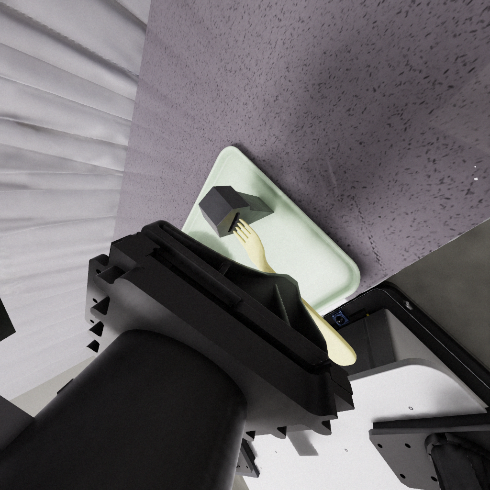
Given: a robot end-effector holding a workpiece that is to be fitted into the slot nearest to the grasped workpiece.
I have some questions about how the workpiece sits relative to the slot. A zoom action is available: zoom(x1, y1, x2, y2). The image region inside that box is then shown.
zoom(200, 210, 300, 310)
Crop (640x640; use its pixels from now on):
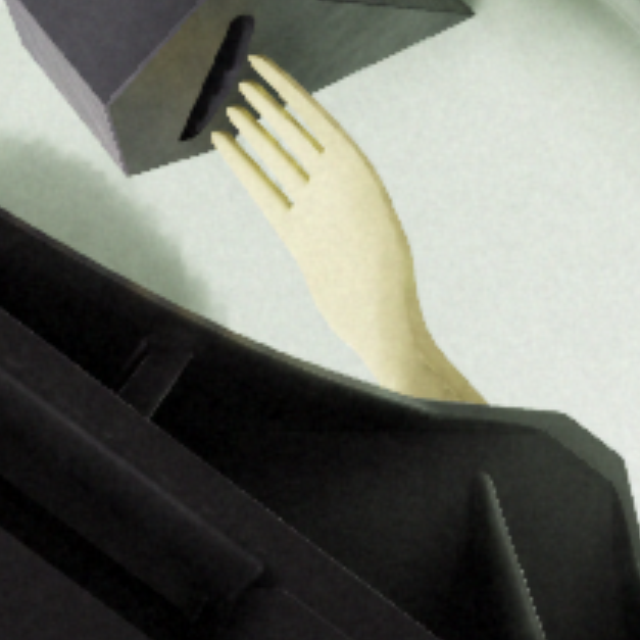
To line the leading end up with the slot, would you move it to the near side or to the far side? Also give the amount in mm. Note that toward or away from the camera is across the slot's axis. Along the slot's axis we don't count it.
Near side, 6.7 mm
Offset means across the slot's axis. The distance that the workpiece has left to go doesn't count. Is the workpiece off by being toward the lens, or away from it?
Away from the lens, 6.7 mm.
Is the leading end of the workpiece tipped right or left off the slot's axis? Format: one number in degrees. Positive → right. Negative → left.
0
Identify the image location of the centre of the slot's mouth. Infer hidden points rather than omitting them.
(220, 79)
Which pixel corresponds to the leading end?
(236, 94)
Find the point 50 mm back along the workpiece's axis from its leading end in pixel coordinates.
(428, 311)
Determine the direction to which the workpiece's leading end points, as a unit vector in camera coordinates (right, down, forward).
[-0.62, -0.72, 0.33]
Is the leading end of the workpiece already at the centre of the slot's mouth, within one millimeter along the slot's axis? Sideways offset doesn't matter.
Yes
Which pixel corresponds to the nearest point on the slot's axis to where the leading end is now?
(223, 82)
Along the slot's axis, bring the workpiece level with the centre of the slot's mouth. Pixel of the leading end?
(233, 92)
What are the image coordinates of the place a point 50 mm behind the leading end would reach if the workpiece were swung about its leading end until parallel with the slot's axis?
(426, 313)
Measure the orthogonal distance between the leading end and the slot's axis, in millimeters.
6.7 mm
